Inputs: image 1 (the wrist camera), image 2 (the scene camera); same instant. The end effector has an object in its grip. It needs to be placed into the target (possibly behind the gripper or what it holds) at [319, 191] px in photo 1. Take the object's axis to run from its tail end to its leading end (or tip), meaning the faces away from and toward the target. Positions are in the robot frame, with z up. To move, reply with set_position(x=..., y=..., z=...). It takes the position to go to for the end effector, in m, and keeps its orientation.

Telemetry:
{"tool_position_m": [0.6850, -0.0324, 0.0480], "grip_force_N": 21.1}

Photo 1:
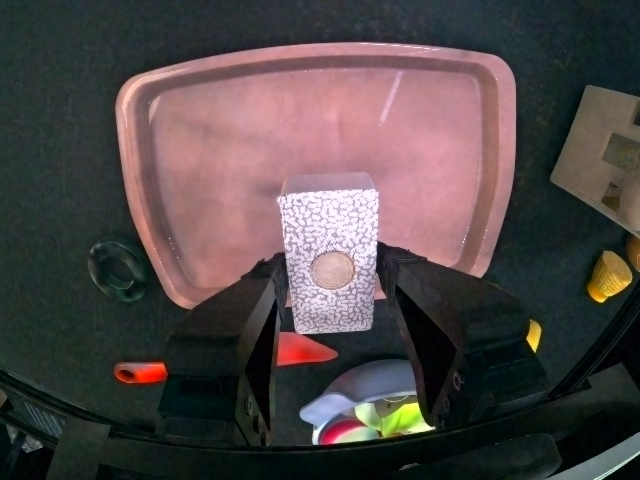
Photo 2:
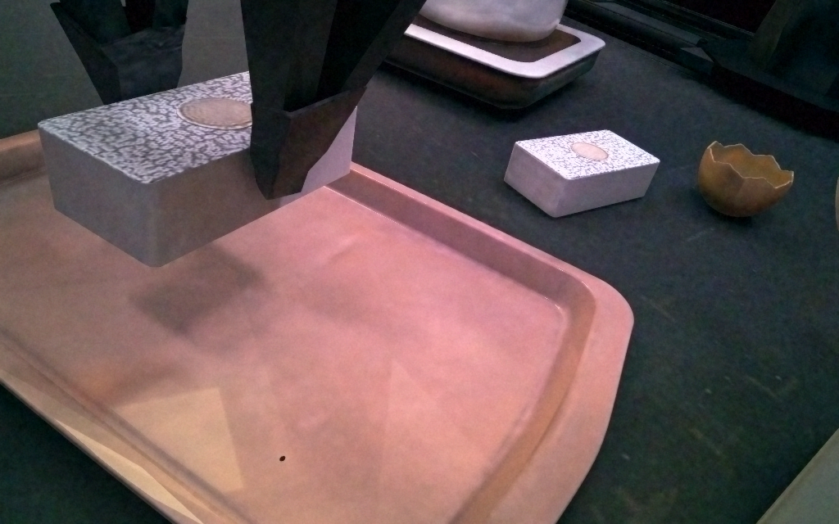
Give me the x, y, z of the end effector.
[0.6850, -0.0324, 0.0480]
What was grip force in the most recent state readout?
21.1 N
